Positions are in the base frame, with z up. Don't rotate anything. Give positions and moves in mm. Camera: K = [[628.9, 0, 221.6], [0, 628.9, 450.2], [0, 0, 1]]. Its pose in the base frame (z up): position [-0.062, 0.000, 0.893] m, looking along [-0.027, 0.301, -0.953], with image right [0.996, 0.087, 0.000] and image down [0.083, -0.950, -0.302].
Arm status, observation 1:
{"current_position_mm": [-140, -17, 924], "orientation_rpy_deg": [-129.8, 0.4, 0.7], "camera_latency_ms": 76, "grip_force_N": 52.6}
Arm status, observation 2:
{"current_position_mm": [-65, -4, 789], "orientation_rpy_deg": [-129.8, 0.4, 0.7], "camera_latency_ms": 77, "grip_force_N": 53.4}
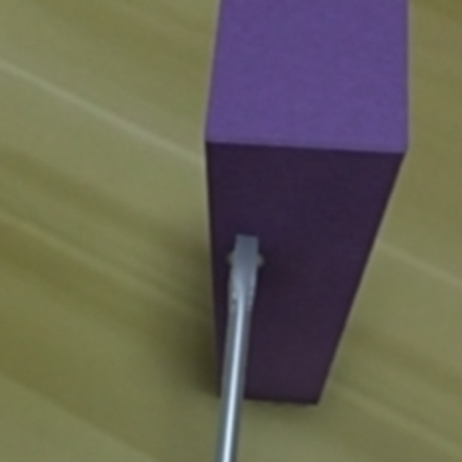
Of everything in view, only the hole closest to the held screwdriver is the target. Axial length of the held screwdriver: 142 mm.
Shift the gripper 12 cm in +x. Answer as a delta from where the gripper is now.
[120, 0, 0]

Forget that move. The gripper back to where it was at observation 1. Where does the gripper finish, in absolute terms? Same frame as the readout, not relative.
[-140, -17, 924]
